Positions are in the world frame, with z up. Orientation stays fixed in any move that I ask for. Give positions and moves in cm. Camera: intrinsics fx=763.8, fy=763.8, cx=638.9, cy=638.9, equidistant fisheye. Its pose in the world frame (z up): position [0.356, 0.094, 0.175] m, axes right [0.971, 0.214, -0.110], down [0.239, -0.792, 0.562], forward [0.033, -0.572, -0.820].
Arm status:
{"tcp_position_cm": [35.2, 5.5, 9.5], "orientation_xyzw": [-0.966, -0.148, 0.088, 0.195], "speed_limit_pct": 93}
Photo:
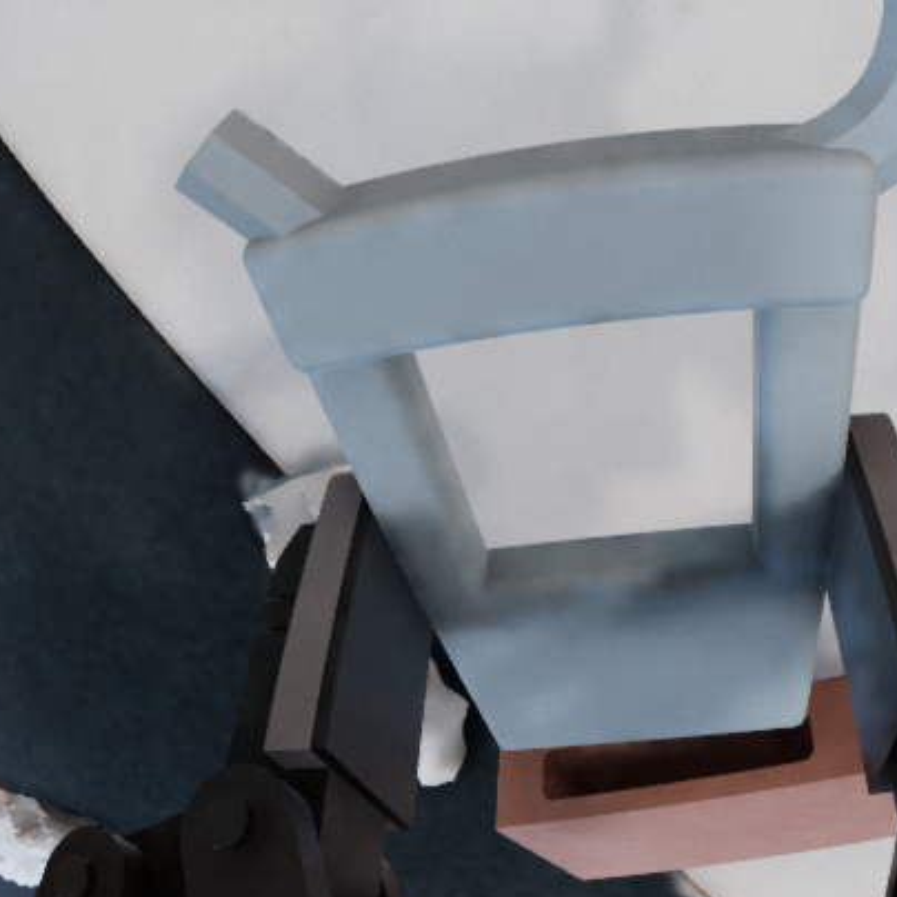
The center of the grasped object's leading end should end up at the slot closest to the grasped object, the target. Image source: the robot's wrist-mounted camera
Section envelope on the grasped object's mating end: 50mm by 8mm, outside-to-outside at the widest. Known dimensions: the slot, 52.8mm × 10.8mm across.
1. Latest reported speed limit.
93%
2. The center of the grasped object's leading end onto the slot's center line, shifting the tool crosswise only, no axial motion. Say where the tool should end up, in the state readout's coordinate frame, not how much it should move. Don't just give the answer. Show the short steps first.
Now at [35.2, 5.5, 9.5]
Move by [-0.2, 0.0, -0.2]
x: 35.2 - 0.2 = 35.0
y: 5.5 + 0.0 = 5.5
z: 9.5 - 0.2 = 9.3
Answer: [35.0, 5.5, 9.3]
